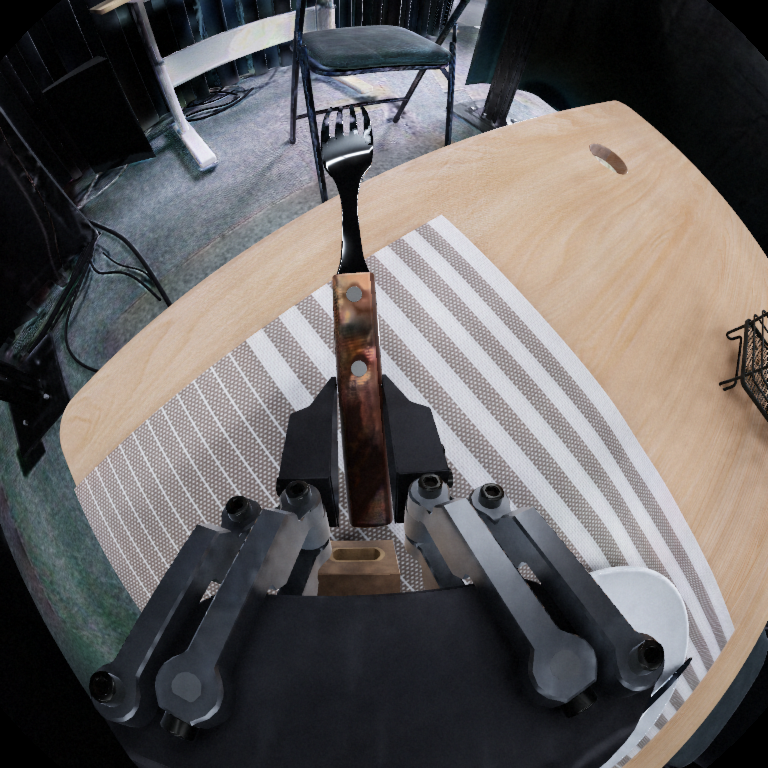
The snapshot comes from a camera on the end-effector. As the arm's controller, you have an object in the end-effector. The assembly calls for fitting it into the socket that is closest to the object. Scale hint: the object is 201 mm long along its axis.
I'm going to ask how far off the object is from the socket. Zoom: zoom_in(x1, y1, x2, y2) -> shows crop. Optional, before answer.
zoom_in(250, 390, 480, 620)
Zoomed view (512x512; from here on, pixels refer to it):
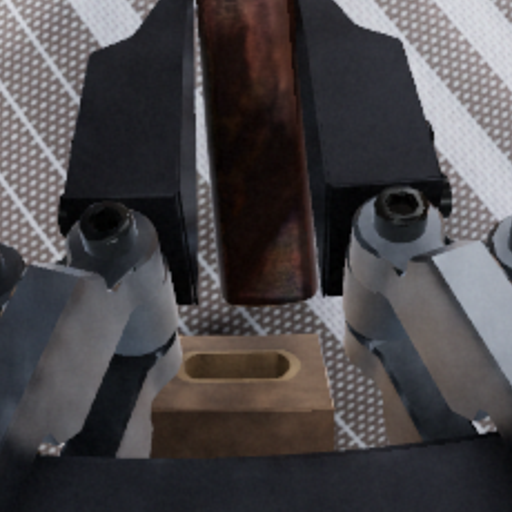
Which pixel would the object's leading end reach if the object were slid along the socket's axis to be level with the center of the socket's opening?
[271, 345]
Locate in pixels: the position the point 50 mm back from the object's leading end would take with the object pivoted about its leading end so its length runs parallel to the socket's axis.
[265, 29]
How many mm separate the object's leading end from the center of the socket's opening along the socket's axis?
9.3 mm
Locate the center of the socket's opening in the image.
[236, 365]
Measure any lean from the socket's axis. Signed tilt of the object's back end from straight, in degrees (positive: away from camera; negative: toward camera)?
-5°
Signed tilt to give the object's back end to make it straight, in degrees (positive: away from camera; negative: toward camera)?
+5°
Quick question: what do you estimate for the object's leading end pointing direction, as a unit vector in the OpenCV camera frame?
[0.06, 1.00, 0.07]
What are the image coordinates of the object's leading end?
[270, 300]
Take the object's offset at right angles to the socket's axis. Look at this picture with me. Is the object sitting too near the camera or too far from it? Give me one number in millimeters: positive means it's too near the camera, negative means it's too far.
-8.4 mm
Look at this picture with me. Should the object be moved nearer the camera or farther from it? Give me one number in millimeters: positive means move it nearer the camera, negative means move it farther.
+8.4 mm
